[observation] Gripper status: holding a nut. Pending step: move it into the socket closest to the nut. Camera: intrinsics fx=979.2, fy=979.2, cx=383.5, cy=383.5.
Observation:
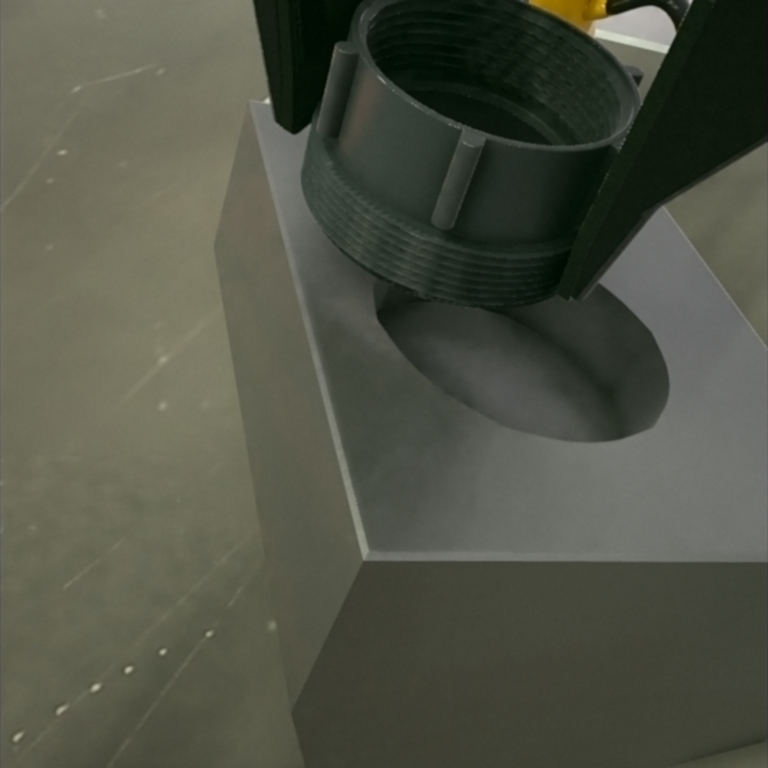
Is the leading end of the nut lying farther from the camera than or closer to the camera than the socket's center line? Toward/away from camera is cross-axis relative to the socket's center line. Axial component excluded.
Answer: Farther
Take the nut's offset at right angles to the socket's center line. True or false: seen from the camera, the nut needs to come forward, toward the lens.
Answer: True
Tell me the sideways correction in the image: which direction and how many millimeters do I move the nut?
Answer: Right, 22.9 mm
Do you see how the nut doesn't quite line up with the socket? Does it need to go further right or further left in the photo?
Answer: It needs to go further right.
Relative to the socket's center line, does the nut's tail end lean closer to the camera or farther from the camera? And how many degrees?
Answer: Closer, 7°
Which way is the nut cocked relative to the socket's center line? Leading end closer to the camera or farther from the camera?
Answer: Farther
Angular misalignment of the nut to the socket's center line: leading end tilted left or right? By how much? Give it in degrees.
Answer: Right, 2°
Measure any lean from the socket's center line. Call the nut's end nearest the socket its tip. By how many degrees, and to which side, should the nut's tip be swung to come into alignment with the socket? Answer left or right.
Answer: 2 degrees, left
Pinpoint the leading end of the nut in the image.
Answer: (446,209)
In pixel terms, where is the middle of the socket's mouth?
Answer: (523,326)
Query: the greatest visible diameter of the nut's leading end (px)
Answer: 294 px
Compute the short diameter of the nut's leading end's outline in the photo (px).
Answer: 170 px
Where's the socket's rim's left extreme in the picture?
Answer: (377,259)
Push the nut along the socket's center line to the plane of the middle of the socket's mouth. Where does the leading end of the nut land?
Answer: (425,260)
